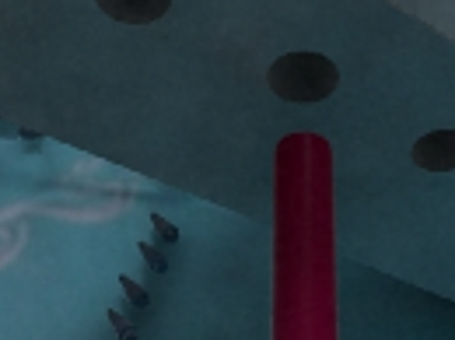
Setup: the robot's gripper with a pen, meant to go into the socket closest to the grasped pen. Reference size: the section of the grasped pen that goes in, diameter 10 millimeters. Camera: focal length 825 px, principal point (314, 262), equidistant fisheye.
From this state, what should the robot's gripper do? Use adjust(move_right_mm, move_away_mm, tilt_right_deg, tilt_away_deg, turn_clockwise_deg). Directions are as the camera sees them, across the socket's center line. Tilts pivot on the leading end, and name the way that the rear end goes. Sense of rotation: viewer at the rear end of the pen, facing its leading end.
adjust(0.2, -3.9, 0, -7, 0)
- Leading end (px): (303, 147)
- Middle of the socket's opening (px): (303, 77)
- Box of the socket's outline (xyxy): [266, 50, 338, 103]
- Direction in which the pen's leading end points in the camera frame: [-0.01, -0.89, 0.45]
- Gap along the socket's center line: 13 mm
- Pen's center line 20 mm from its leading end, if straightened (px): (304, 244)
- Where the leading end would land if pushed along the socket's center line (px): (302, 93)
